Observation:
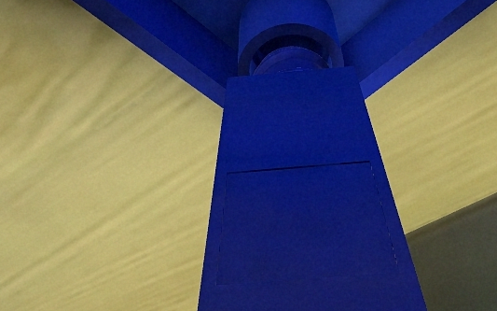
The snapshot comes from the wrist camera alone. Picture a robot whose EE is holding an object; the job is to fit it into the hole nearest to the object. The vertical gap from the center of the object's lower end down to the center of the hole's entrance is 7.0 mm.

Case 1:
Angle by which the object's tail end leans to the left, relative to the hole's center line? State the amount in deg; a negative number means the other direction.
0
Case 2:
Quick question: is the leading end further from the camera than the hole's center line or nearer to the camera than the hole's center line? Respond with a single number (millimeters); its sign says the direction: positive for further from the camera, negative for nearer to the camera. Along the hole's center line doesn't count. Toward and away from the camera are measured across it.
-2.2
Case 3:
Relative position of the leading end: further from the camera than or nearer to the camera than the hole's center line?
Nearer
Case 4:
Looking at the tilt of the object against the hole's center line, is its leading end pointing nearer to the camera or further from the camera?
Further
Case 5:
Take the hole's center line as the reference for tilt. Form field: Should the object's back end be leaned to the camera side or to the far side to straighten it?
The back end should be leaned 7° to the far side.
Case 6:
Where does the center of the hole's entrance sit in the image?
(290, 70)
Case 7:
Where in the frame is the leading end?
(291, 78)
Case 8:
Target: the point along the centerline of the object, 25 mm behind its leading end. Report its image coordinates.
(295, 125)
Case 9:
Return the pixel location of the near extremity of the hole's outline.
(287, 34)
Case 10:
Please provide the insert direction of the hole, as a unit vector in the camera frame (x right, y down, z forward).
[-0.02, -0.64, 0.76]
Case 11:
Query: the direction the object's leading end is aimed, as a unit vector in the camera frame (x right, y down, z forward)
[0.00, -0.55, 0.84]
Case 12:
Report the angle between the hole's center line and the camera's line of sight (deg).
34°
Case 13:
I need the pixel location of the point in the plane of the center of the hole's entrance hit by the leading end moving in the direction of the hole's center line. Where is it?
(290, 64)
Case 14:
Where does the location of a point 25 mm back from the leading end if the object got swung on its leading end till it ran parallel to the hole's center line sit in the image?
(297, 135)
